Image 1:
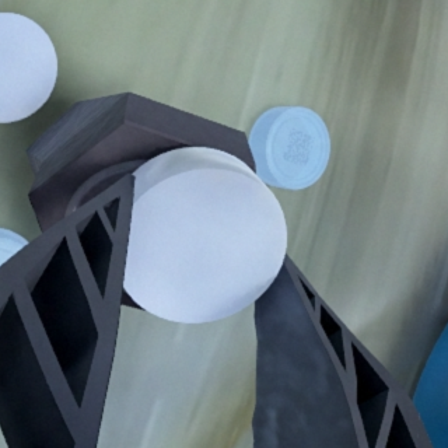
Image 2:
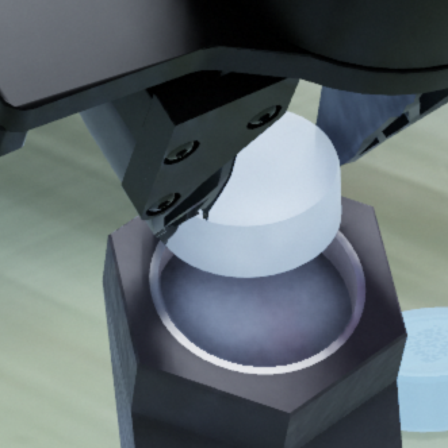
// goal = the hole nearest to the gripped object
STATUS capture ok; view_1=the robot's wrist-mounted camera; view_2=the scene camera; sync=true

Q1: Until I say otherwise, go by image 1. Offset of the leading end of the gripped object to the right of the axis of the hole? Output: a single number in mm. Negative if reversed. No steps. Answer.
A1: 9
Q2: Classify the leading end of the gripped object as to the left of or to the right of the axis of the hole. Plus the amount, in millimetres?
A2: right, 9 mm
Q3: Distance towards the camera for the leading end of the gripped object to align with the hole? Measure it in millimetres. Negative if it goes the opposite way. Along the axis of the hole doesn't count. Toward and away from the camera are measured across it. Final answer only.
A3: -7
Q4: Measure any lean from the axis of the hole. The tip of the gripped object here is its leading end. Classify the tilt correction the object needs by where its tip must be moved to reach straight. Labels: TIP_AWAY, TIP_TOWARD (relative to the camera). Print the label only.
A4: TIP_TOWARD
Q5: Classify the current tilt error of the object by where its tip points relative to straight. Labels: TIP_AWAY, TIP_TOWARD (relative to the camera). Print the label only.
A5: TIP_AWAY
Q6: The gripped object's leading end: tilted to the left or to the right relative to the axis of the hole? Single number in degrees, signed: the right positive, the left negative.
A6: -8
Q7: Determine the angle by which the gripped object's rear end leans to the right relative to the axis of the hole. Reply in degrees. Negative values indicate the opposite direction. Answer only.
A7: 8
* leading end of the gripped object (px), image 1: (191, 224)
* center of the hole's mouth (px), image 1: (150, 235)
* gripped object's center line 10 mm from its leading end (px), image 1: (201, 247)
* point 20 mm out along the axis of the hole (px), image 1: (149, 302)
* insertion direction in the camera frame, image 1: [-0.09, -0.43, 0.90]
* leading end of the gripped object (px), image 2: (248, 215)
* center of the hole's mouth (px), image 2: (257, 283)
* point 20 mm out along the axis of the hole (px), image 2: (269, 217)
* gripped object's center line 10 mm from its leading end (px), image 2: (247, 173)
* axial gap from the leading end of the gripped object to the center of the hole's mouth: 5 mm
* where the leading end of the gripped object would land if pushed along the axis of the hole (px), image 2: (245, 232)
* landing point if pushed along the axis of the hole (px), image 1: (190, 209)
